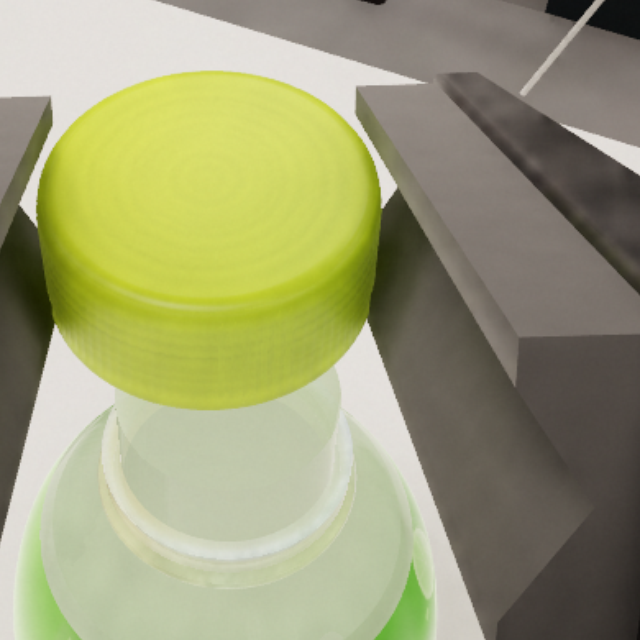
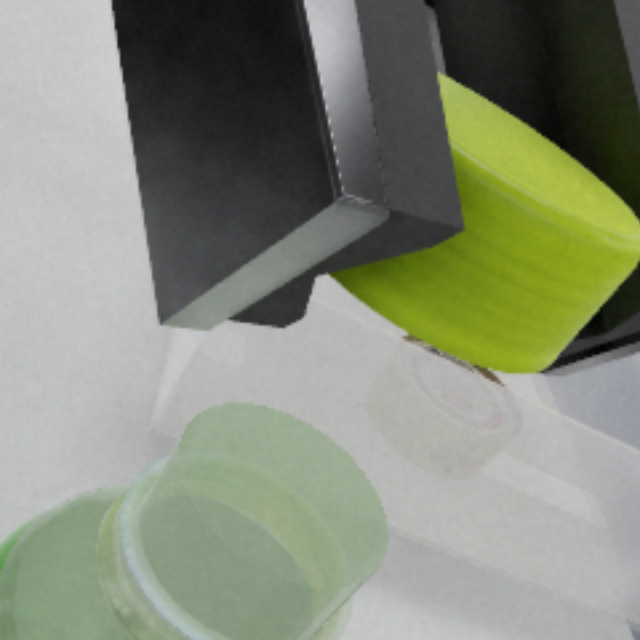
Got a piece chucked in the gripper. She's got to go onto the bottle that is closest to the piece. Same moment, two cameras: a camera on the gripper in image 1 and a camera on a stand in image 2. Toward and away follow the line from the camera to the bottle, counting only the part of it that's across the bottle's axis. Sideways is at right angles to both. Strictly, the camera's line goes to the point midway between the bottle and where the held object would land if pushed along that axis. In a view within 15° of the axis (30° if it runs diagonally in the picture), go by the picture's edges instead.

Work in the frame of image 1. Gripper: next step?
Shift the piece 1.9 mm right and 5.4 mm away from the camera. Then slide it straight on.
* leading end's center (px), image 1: [209, 275]
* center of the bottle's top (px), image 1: [227, 392]
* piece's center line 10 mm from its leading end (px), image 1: [207, 201]
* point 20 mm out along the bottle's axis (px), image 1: [229, 277]
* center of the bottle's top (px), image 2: [287, 487]
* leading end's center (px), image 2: [416, 262]
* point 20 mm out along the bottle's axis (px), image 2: [388, 351]
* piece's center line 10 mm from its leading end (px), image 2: [483, 167]
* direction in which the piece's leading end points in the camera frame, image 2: [-0.44, 0.69, 0.58]
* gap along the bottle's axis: 26.7 mm
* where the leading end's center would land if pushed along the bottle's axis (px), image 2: [283, 450]
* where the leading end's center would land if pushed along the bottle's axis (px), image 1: [210, 432]
